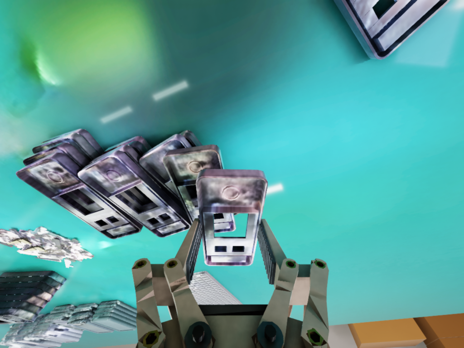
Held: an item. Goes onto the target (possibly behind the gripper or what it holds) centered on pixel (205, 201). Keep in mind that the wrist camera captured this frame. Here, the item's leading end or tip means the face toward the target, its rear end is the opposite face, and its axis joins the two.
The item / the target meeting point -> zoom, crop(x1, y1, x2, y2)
crop(130, 90, 310, 270)
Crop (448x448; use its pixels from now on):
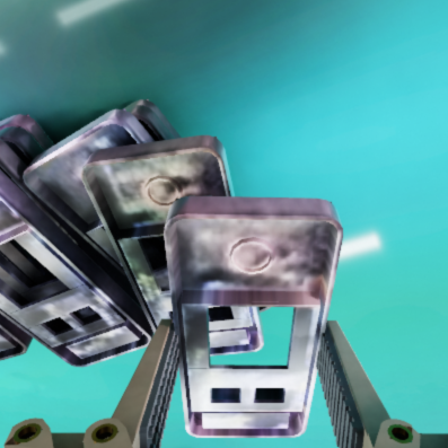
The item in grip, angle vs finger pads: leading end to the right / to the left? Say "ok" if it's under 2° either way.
ok
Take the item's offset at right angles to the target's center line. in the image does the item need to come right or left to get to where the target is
left
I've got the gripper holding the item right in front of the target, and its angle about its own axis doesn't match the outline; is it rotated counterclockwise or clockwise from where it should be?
It's rotated 10° clockwise from where it should be.
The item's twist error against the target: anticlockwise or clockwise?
The twist error is clockwise.
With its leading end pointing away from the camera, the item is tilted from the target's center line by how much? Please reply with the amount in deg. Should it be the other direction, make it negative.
3
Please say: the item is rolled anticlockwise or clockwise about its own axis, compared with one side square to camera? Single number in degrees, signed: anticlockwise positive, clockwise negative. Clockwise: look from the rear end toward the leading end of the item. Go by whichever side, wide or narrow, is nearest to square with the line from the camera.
-2
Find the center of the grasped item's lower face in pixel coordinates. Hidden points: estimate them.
(249, 327)
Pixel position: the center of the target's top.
(187, 276)
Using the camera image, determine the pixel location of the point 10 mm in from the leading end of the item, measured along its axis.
(249, 347)
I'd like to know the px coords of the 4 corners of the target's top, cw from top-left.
(72, 164), (220, 144), (266, 352), (166, 361)
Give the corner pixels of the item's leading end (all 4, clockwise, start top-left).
(168, 193), (339, 196), (301, 413), (190, 413)
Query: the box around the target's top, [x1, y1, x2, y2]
[72, 144, 266, 361]
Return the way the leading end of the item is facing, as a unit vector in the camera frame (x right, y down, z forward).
[-0.02, -0.57, 0.82]
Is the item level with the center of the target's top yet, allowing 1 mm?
No
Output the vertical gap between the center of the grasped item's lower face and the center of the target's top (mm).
28.6 mm
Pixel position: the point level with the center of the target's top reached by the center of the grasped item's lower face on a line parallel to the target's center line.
(249, 276)
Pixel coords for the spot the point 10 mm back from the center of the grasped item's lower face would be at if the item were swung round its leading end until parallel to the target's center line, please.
(249, 348)
